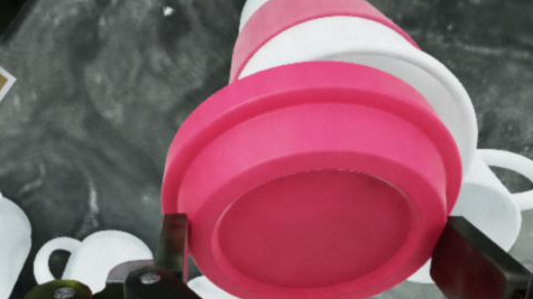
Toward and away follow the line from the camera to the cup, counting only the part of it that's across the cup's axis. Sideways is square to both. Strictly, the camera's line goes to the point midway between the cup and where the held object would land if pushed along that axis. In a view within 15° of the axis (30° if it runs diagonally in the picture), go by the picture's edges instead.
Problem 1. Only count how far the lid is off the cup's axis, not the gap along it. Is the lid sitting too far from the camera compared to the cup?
No

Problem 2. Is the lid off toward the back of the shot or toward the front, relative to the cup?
Toward the front

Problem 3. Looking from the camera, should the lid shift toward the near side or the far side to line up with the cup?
Far side

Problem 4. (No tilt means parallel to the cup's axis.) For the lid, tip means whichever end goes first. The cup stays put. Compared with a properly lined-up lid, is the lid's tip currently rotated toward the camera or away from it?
The tip is rotated 9° toward the camera.

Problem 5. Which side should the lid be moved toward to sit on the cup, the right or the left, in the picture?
right
